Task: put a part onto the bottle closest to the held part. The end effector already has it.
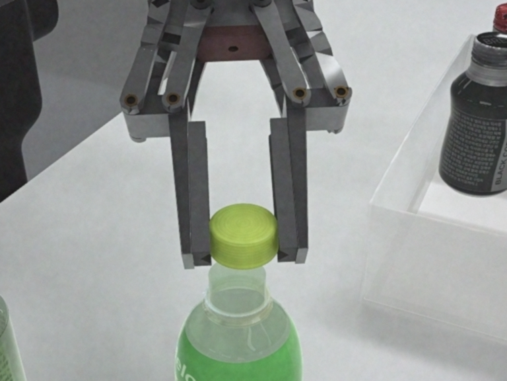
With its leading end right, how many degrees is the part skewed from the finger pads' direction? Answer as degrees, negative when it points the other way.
0

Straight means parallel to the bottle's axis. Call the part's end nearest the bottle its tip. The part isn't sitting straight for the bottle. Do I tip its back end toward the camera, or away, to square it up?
Away

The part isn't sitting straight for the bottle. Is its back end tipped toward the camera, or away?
Toward

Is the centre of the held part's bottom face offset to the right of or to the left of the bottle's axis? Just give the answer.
Right

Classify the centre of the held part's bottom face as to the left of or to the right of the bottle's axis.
Right
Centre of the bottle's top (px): (237, 274)
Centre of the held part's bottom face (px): (243, 246)
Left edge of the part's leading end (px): (208, 246)
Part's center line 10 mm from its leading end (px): (243, 228)
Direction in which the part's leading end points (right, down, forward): [0.01, 0.81, 0.59]
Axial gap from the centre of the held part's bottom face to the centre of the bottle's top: 0.014 m
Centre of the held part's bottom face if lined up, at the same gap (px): (236, 248)
